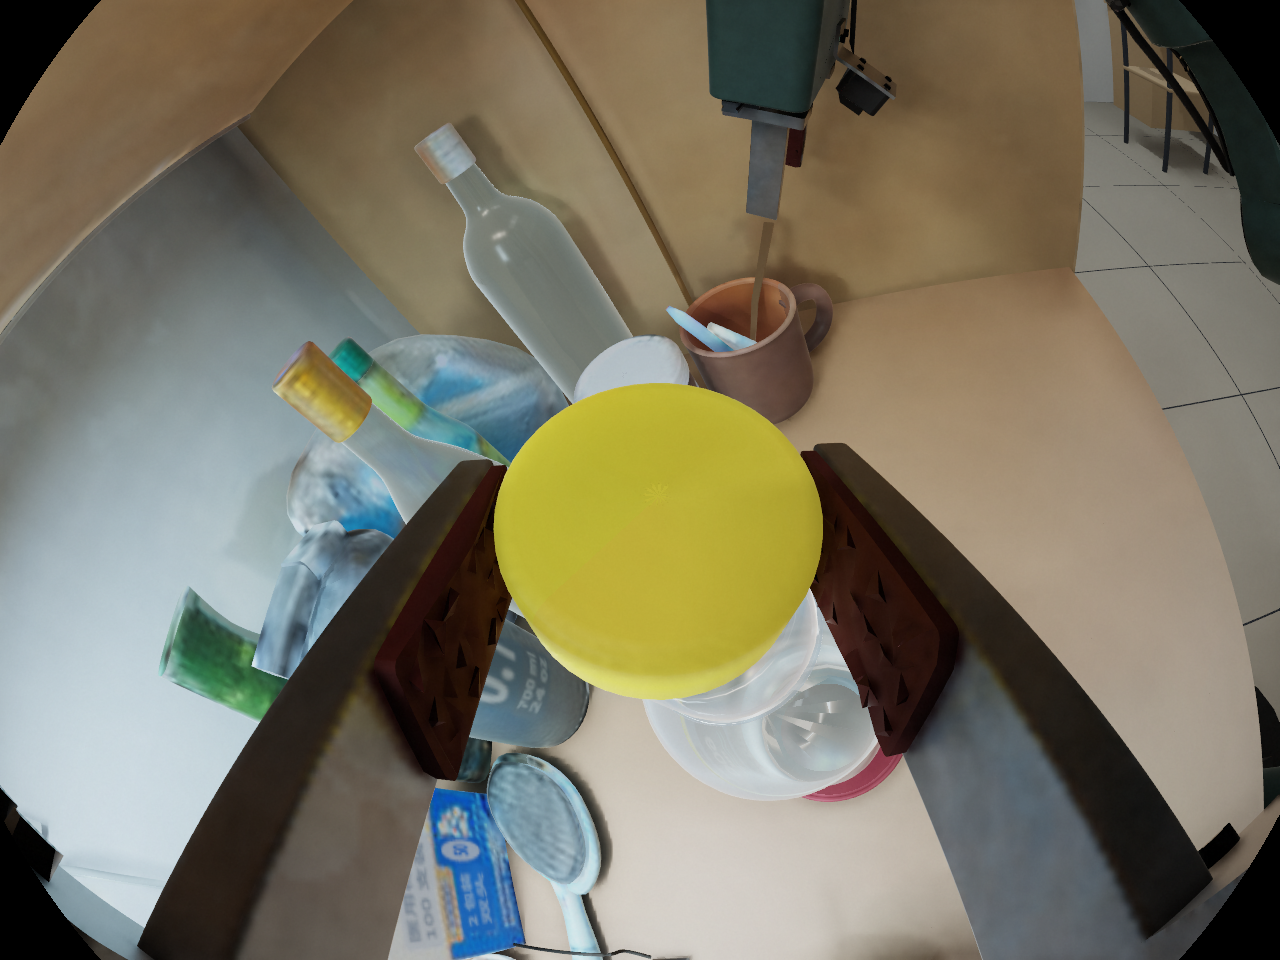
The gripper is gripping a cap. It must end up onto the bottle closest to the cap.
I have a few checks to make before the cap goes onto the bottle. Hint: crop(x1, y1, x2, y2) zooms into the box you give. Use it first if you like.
crop(450, 420, 890, 860)
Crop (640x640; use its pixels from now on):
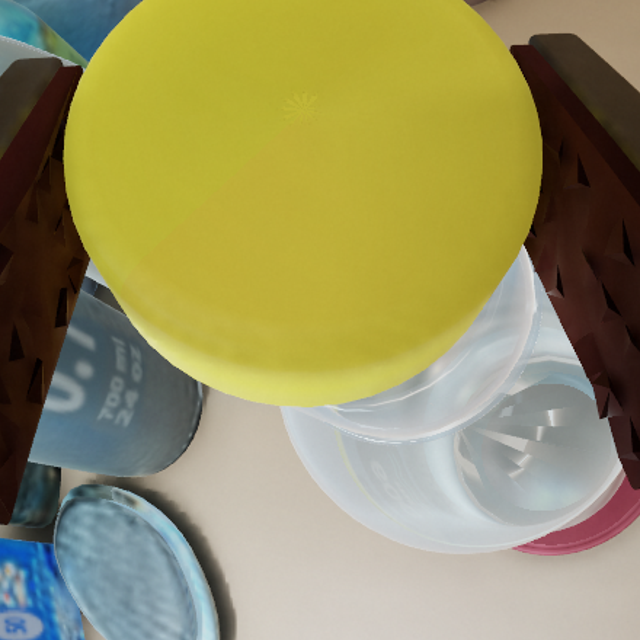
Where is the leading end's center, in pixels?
(302, 203)
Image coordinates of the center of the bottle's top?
(363, 267)
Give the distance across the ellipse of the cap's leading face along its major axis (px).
403
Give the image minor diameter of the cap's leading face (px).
366
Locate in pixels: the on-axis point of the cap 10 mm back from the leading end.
(303, 155)
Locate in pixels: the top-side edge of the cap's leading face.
(298, 40)
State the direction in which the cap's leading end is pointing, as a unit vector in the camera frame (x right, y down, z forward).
[0.03, 0.56, 0.83]
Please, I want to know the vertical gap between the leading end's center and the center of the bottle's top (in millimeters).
17.4
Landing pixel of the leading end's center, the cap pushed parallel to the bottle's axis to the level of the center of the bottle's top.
(360, 263)
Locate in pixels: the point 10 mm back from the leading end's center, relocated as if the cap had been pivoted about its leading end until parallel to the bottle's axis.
(257, 157)
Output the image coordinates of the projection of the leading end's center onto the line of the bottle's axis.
(305, 209)
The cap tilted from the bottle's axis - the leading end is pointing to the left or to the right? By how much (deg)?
23.5° left
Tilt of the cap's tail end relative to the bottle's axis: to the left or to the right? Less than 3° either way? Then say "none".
Right
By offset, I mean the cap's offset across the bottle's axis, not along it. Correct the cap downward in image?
Yes
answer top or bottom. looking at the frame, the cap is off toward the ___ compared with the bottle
top
